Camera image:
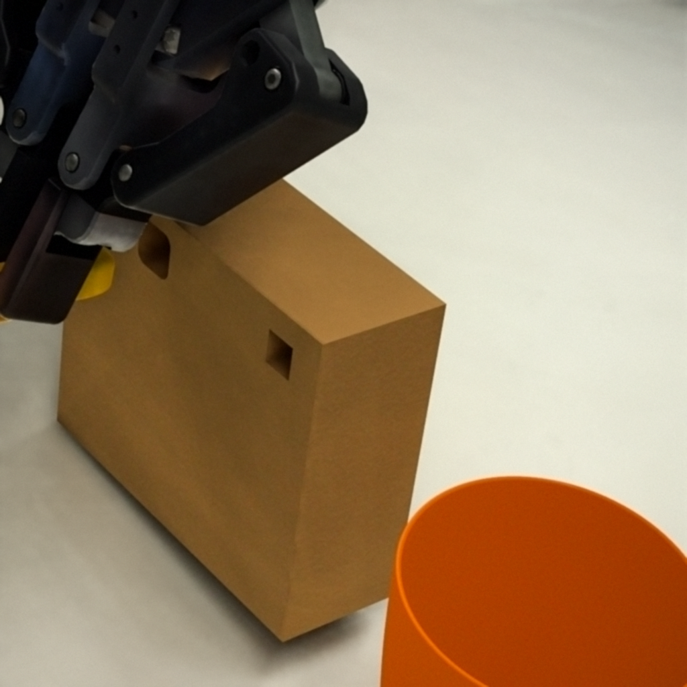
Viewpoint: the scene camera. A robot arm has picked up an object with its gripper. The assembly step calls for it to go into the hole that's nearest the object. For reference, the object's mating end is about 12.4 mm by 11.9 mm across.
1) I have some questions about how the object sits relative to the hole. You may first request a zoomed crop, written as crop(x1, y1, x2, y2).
crop(70, 190, 190, 310)
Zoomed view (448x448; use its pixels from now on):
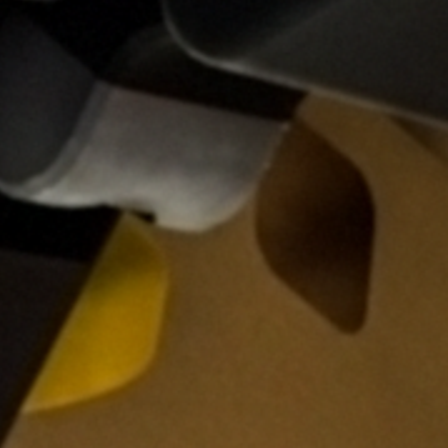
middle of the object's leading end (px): (130, 274)
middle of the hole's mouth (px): (314, 220)
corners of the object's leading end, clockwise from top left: (98, 167), (185, 255), (162, 381), (77, 293)
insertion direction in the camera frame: [0.78, -0.26, 0.57]
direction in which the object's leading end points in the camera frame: [0.77, -0.25, 0.59]
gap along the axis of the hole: 15.2 mm
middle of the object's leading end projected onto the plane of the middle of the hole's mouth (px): (312, 222)
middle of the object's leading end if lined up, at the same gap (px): (131, 271)

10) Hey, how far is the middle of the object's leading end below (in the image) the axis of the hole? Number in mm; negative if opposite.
0.2

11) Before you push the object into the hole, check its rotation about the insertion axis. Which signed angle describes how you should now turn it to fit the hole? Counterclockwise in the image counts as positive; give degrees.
+6°

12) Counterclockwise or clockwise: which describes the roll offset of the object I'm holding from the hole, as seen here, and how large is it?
Clockwise, 6°.

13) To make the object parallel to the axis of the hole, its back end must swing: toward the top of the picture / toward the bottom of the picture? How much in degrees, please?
0°

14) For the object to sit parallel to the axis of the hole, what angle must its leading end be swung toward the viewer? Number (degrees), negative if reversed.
2
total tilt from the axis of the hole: 2°
